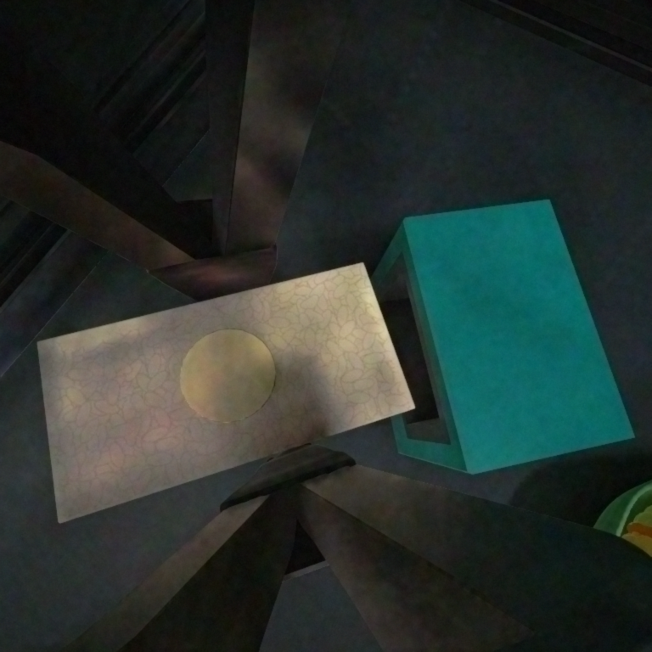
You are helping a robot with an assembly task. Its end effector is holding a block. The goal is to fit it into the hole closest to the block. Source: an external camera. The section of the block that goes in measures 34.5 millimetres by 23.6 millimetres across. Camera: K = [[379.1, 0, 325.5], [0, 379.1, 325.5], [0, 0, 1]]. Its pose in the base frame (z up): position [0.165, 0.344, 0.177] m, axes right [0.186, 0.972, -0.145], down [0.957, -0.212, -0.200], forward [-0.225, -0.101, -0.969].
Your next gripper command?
Swing the block's rear end 6° up in the image, pivoting on its leading end. Shift the block 3.7 mm down in the image and 1.4 mm away from the camera. Then slide it straight in.

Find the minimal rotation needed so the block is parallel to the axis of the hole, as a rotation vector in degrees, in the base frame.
[1, -1, -6]

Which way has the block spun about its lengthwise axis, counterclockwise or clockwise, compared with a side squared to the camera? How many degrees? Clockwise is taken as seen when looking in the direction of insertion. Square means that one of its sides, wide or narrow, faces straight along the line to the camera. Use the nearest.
Counterclockwise, 9°

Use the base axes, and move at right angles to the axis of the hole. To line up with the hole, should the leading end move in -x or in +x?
+x

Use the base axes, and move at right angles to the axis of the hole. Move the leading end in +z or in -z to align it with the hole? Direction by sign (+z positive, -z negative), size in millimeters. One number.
-1.9
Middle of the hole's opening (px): (404, 353)
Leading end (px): (376, 343)
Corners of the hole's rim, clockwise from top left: (402, 270), (441, 425), (406, 424), (378, 302)
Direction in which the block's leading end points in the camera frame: [0.95, -0.26, 0.17]
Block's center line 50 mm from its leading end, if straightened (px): (168, 379)
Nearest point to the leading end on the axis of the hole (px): (377, 358)
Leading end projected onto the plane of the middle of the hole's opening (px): (404, 339)
